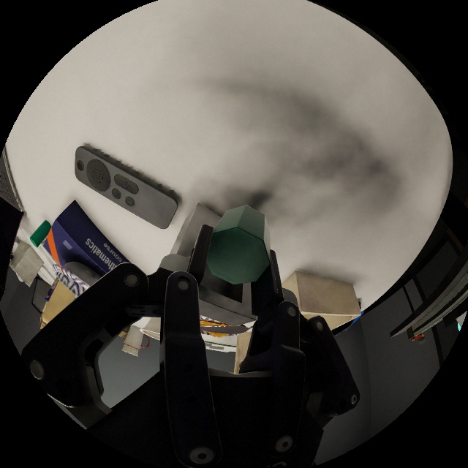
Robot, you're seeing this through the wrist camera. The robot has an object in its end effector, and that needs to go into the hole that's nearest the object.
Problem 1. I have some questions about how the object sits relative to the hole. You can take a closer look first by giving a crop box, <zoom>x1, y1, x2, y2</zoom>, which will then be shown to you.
<zoom>150, 200, 330, 380</zoom>
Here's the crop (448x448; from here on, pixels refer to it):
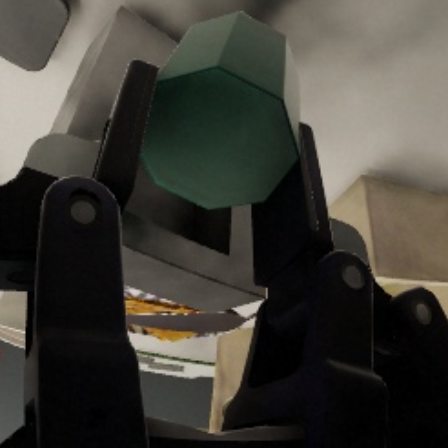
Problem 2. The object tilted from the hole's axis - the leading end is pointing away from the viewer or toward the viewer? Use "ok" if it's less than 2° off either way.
ok
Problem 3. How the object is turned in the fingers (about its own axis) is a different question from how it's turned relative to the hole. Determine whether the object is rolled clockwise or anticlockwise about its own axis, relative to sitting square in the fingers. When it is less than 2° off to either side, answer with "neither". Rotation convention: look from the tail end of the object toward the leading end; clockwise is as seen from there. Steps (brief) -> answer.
Across its leading end, its midline runs from (170, 138) to (225, 166)
Square in the fingers, that would run from (168, 142) to (226, 161)
So it's rolled about 13° clockwise
Answer: Clockwise
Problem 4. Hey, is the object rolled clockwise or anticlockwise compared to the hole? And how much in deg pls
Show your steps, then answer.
Across its leading end, its midline runs from (170, 138) to (225, 166)
Matched to the hole, that would run from (168, 143) to (226, 161)
So it's rolled about 14° clockwise
Answer: Clockwise, 14°
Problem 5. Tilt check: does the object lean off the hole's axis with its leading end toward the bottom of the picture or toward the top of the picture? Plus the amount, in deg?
Down, 19°
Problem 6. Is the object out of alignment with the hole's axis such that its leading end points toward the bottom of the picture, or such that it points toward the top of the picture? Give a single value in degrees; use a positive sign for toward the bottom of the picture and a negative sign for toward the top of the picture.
19
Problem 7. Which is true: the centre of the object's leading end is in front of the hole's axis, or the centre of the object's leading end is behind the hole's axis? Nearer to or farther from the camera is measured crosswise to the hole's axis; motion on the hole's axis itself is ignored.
In front
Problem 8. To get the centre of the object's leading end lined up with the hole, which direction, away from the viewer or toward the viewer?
Away
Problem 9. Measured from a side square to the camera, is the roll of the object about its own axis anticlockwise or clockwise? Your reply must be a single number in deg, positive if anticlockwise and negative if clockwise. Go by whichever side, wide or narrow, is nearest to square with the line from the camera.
6
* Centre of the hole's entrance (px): (187, 178)
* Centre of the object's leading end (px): (198, 152)
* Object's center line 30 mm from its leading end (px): (245, 71)
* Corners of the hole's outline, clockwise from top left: (149, 102), (235, 153), (229, 256), (123, 209)
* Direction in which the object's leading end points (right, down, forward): [-0.41, 0.77, 0.49]
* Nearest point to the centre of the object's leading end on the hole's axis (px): (213, 161)
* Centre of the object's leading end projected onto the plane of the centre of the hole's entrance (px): (172, 170)
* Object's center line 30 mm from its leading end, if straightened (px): (272, 99)
